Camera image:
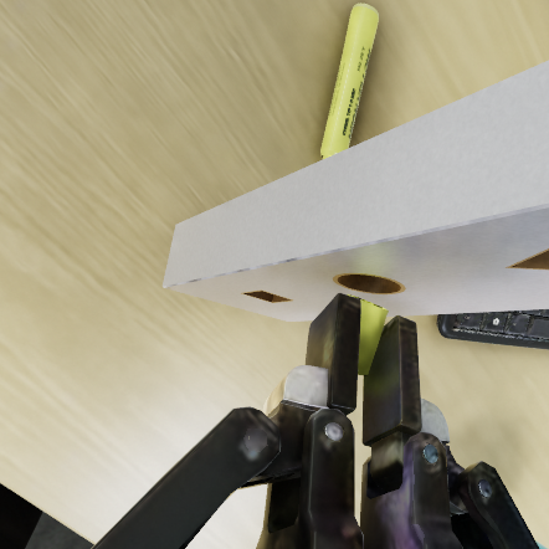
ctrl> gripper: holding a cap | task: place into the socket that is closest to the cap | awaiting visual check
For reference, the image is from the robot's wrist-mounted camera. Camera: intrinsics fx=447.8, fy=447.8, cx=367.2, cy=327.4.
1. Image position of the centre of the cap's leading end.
(368, 302)

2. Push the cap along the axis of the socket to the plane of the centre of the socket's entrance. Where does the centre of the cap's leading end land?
(371, 281)

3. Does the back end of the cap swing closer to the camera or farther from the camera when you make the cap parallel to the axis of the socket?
Closer

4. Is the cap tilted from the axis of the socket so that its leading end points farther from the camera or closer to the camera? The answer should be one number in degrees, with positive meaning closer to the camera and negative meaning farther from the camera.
+15

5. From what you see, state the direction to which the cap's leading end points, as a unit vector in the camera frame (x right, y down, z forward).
[0.37, -0.92, -0.10]

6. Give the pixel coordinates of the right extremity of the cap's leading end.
(389, 310)

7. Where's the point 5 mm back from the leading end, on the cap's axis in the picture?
(362, 316)

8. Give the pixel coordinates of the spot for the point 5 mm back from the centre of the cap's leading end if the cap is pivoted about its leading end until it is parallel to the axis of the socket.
(366, 316)

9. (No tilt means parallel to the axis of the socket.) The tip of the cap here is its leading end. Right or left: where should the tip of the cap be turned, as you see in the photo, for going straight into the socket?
left

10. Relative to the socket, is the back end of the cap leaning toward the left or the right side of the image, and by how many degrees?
Toward the left side, 14 degrees

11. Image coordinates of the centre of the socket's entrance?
(369, 284)

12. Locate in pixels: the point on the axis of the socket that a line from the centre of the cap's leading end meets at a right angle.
(366, 304)

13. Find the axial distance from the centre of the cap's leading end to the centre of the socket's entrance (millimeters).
7.0 mm
